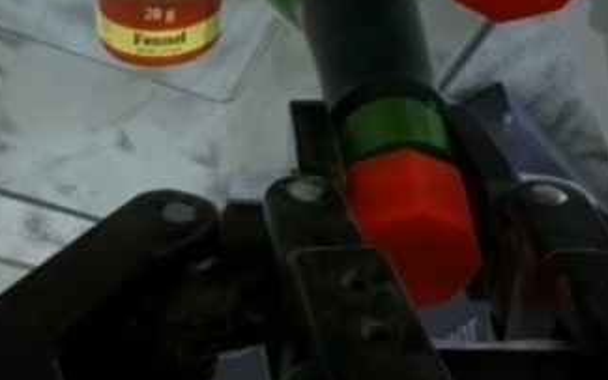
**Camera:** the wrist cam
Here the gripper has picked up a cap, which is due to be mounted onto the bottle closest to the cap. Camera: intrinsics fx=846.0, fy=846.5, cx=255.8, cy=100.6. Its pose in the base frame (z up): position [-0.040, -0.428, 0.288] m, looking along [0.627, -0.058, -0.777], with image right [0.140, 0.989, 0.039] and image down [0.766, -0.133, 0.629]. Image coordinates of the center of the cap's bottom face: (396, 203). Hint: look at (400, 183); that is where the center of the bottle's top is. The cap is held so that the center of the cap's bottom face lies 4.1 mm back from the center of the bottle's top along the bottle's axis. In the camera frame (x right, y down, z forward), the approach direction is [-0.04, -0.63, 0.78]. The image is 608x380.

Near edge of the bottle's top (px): (391, 142)
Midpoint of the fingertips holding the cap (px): (373, 149)
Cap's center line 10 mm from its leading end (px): (405, 245)
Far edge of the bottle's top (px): (409, 220)
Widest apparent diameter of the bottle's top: 115 px
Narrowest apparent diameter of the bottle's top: 79 px
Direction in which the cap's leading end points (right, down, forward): [-0.02, -0.59, 0.81]
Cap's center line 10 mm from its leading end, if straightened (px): (406, 248)
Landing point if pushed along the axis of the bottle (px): (392, 187)
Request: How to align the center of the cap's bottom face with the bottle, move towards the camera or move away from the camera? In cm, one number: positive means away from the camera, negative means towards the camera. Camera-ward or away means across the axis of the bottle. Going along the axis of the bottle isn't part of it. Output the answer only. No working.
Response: -0.05
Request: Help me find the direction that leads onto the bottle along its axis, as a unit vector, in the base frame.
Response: [0.00, 0.00, -1.00]
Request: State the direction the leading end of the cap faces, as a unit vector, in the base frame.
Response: [0.05, 0.02, -1.00]
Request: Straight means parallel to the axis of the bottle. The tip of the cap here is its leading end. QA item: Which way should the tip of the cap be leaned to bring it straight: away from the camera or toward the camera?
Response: The tip should be leaned 3° toward the camera.
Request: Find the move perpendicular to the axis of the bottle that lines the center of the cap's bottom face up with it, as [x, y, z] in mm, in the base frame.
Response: [-0.7, 1.4, 0.0]
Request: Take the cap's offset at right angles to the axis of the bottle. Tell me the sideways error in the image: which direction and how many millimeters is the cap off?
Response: Left, 1.5 mm
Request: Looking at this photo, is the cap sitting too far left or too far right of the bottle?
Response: It's sitting too far left.
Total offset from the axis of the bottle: 0.16 cm
